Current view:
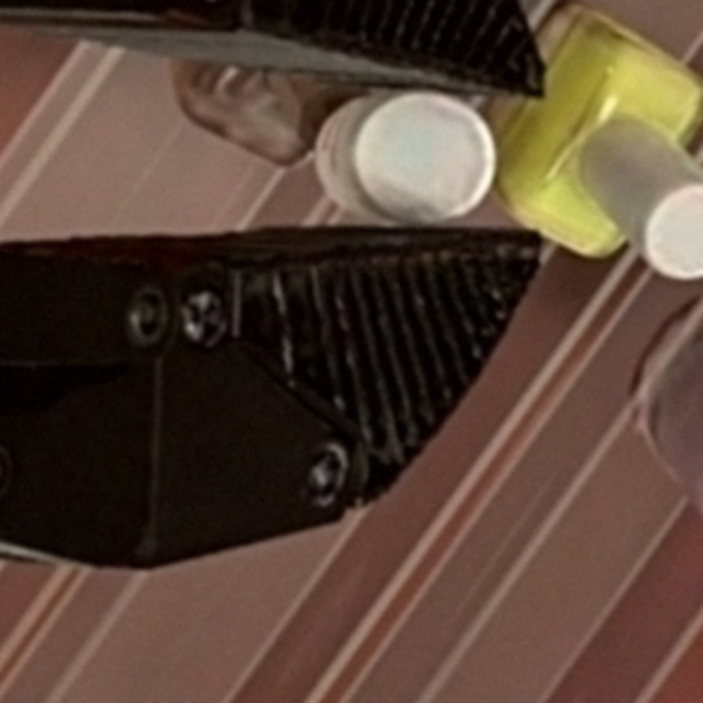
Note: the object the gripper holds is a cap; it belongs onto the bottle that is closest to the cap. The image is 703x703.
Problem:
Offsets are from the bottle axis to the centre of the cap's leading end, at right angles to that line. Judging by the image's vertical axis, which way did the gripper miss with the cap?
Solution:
Up

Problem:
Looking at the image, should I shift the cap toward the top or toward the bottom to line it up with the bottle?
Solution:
Shift it toward the bottom of the image.

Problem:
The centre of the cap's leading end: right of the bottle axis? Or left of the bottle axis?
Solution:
right

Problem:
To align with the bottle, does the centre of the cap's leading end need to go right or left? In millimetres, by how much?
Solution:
1.1 mm left

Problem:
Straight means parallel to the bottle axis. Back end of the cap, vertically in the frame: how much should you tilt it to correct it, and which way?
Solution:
20°, down

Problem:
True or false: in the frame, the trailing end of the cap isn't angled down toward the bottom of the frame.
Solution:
True
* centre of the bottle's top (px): [343, 125]
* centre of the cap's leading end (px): [383, 158]
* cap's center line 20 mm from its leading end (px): [409, 157]
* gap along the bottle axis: 23.6 mm
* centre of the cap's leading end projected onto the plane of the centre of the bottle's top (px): [346, 102]
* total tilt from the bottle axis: 20°
